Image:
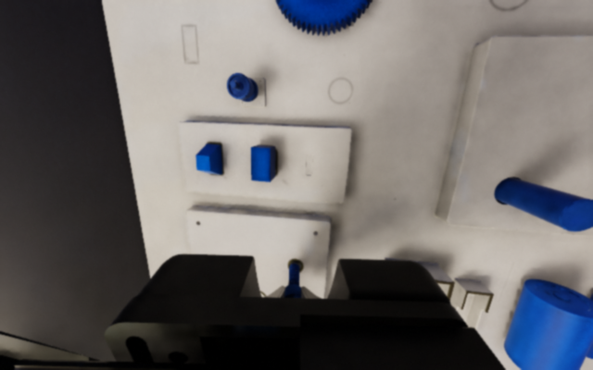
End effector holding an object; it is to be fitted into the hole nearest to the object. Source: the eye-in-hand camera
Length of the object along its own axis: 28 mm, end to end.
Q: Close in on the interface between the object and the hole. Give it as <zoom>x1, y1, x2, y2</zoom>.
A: <zoom>240, 230, 340, 330</zoom>
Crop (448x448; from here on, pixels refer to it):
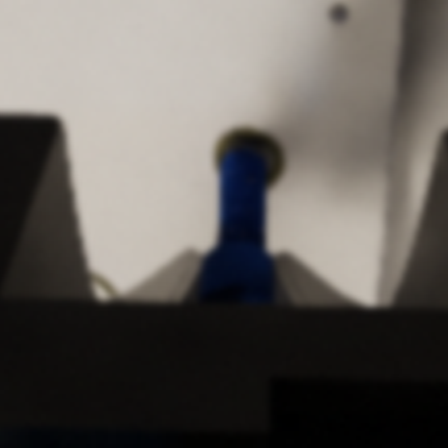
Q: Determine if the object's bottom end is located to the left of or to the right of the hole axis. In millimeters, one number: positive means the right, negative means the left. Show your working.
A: Leading end at [243, 163], hole at [249, 160]
Gap along the axis ≈ 1.6 mm
Pushed straight in, it lands at [244, 158]
Its miss has a component of 4.5 px to the left
Scale that way ≈ 5.82 px/mm
Offset = 4.5 / 5.82 = 0.8 mm
Final answer: -0.8
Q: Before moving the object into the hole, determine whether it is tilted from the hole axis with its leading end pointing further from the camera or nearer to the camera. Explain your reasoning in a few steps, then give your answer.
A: Leading end at [243, 163]
20 mm back along its center line: [239, 266]
If it were straight, that would be at [226, 248]
The difference has a component of 16.9 px further from the camera
At about 5.46 px/mm, that's 16.9 / 5.46 = 3.1 mm
Its rear end leans asin(3.1 / 20) = 9° that way, so its leading end points nearer to the camera
Final answer: Nearer
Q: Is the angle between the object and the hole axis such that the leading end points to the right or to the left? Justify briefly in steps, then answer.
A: Leading end at [243, 163]
20 mm back along its center line: [239, 266]
If it were straight, that would be at [226, 248]
The difference has a component of 15.9 px to the right
At about 6.65 px/mm, that's 15.9 / 6.65 = 2.4 mm
Its rear end leans asin(2.4 / 20) = 7° that way, so its leading end points to the left
Final answer: Left
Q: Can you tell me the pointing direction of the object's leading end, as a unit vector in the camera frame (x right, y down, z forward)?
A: [0.03, -0.43, 0.90]
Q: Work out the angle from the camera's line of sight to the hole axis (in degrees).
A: 37
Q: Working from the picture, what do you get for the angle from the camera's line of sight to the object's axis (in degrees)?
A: 47
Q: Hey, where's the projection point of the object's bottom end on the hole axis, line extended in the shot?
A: [247, 165]
